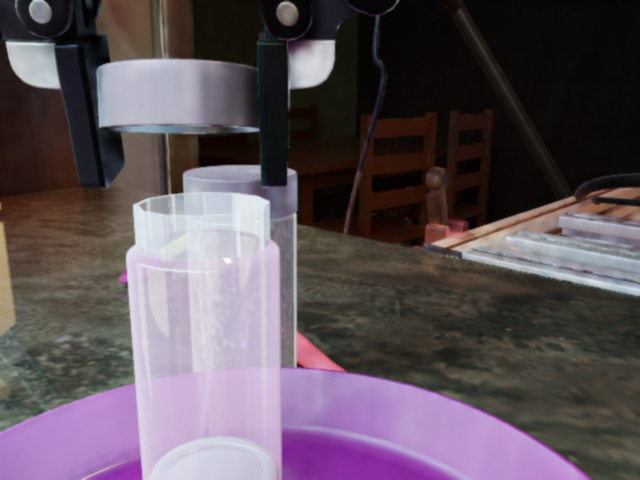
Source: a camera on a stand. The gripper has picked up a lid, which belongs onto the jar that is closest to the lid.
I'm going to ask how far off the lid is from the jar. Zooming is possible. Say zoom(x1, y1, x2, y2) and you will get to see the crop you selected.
zoom(50, 0, 380, 330)
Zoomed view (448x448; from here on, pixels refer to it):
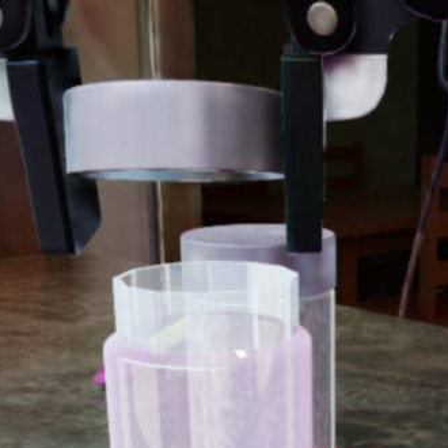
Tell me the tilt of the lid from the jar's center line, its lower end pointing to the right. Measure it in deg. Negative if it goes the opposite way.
-1
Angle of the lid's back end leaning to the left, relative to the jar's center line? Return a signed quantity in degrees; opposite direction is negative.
-1
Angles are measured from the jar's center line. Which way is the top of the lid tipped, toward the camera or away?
away
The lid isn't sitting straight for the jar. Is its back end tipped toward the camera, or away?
Away
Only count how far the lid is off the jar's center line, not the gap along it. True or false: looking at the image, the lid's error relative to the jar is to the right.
False
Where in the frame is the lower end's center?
[183, 176]
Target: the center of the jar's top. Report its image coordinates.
[207, 275]
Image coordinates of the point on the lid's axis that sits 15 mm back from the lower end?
[180, 97]
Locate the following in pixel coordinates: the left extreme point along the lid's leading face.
[68, 175]
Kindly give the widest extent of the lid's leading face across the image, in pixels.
225 px
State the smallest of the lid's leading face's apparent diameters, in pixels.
12 px
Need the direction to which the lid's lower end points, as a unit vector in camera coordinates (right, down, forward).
[0.00, 0.99, 0.13]
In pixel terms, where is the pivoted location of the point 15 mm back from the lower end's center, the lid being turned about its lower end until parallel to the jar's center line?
[179, 96]
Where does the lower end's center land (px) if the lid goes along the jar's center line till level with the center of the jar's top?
[188, 277]
